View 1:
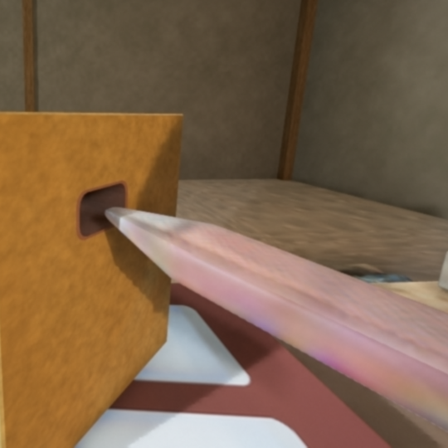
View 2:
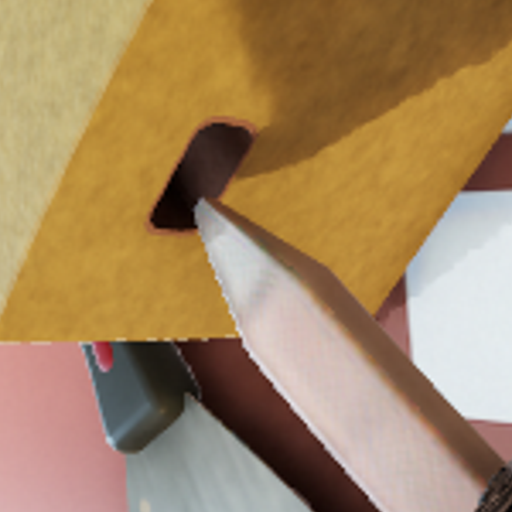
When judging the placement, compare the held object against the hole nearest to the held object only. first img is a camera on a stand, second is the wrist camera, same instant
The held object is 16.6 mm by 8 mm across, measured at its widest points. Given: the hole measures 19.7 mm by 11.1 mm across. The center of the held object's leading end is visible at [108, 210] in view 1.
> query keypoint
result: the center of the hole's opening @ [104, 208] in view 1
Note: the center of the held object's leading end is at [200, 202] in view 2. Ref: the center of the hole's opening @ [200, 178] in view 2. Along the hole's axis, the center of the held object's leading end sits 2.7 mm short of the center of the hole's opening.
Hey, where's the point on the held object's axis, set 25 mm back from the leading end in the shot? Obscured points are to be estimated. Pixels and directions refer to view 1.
[210, 257]
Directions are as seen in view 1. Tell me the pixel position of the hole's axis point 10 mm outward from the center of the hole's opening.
[139, 216]
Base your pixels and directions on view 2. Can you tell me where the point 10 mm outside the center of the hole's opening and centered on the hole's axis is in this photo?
[233, 221]
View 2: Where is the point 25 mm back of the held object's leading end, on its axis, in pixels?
[301, 327]
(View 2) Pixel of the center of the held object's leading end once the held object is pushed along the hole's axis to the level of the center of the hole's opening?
[191, 190]
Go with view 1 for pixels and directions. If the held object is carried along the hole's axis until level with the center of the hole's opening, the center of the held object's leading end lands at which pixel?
[99, 208]
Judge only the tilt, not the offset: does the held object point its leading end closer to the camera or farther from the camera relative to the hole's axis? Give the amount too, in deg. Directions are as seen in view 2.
9° closer
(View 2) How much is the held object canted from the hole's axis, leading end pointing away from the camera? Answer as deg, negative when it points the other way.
-9
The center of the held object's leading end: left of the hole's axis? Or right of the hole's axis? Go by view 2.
Left
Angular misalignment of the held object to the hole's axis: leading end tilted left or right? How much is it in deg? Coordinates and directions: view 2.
1° left
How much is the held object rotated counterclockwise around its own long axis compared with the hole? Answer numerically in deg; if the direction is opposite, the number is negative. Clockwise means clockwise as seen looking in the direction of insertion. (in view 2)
+2
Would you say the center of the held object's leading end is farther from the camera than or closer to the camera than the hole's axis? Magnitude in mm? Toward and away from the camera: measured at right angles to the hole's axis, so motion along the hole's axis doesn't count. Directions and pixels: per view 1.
2.3 mm closer
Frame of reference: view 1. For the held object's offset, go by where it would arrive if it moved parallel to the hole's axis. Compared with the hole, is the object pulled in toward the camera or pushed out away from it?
Pulled in
